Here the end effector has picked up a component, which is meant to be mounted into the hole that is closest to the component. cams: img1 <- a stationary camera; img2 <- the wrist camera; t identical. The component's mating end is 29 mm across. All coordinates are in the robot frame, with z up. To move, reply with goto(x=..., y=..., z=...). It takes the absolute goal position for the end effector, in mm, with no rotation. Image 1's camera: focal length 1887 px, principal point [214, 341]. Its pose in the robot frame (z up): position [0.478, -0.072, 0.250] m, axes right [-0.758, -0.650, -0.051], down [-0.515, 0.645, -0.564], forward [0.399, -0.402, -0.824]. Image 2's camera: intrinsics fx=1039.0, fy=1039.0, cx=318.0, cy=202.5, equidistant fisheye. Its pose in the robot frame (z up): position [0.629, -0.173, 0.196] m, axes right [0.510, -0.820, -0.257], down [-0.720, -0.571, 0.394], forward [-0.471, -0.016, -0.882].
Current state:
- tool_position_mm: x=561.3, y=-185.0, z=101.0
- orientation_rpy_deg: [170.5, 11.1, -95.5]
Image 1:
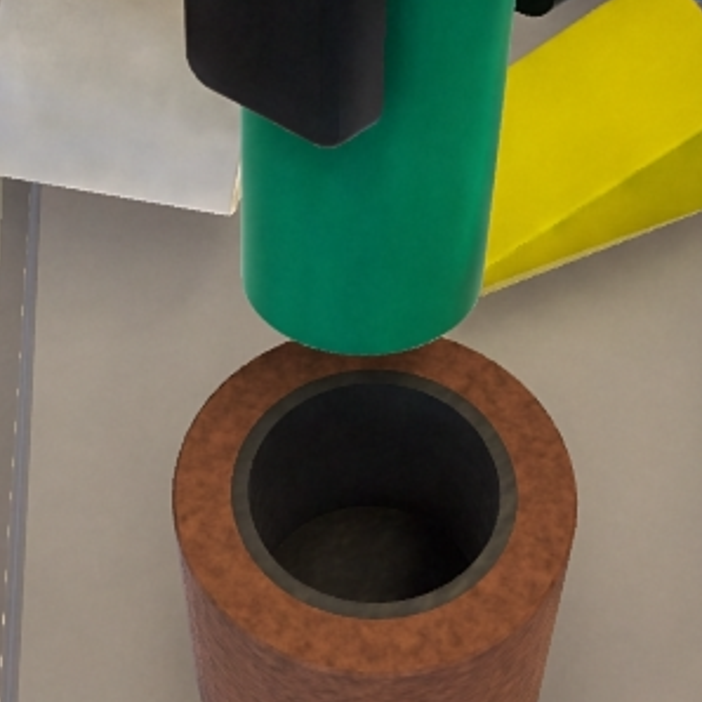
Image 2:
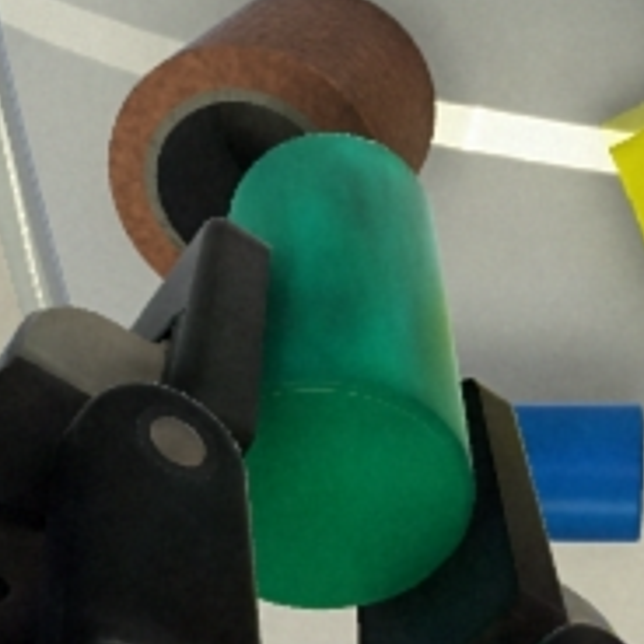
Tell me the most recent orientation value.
[170.5, 11.1, -95.5]

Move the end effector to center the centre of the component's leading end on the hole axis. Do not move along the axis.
goto(x=548.2, y=-170.9, z=101.0)
